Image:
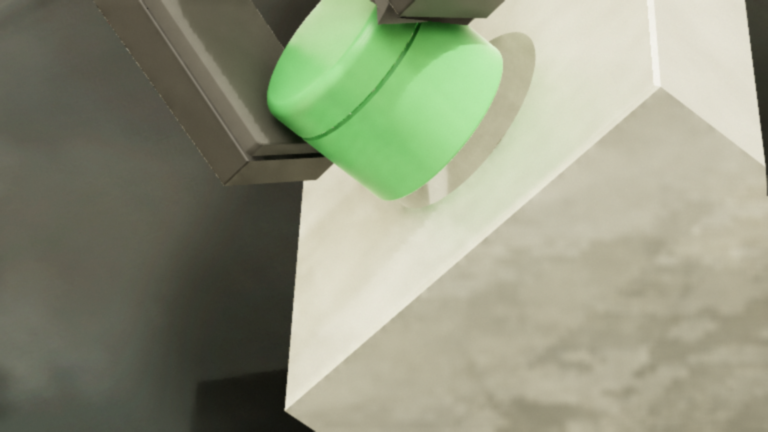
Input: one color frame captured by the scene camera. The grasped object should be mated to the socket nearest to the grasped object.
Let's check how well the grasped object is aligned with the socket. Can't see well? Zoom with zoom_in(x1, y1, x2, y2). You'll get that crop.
zoom_in(230, 0, 640, 410)
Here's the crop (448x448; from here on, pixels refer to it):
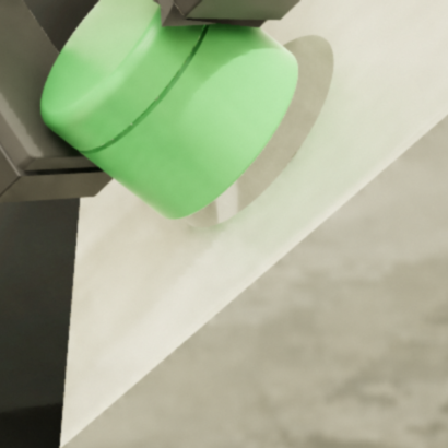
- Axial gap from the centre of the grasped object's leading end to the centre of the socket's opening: 0.003 m
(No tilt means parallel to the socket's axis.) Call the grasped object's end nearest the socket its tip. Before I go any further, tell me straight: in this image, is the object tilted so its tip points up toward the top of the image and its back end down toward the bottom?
No
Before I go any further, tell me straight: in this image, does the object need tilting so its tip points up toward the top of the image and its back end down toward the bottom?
Yes
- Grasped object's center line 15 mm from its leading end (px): (156, 78)
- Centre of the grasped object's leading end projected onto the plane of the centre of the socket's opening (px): (243, 147)
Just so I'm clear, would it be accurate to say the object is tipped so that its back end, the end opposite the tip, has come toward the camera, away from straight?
No
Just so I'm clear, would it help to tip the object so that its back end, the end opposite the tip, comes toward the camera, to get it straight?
Yes
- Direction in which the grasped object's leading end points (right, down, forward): [0.74, 0.58, 0.35]
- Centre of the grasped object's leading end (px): (228, 136)
